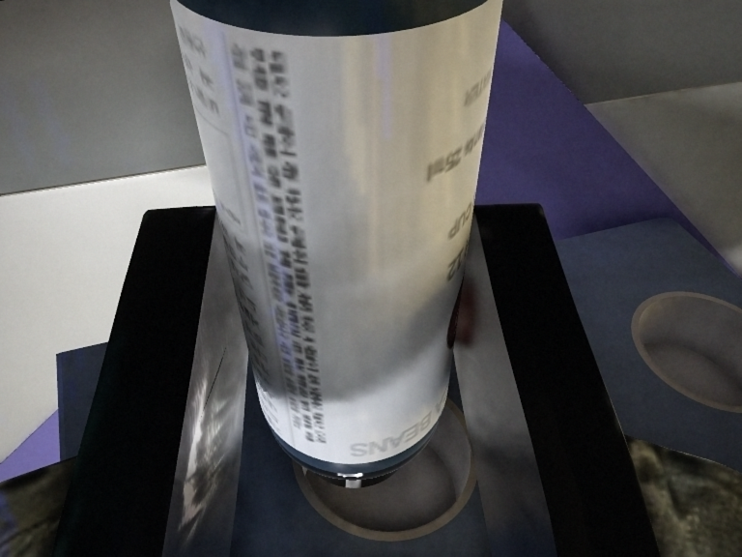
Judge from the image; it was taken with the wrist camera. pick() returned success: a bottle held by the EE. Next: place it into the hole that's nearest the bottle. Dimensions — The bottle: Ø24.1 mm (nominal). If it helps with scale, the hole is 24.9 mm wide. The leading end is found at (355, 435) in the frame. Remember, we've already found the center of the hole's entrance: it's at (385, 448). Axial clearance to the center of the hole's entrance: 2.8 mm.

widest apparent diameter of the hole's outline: 171 px
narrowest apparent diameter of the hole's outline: 151 px
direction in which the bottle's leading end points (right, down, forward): [0.00, 0.71, 0.71]
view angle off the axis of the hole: 31°
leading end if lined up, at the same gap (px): (387, 437)
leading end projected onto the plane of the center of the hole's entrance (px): (354, 445)
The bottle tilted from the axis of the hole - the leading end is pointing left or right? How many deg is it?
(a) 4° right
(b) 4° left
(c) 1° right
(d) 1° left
a
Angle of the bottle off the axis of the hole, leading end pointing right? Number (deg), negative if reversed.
4
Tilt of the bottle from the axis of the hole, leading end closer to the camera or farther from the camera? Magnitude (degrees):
1° farther
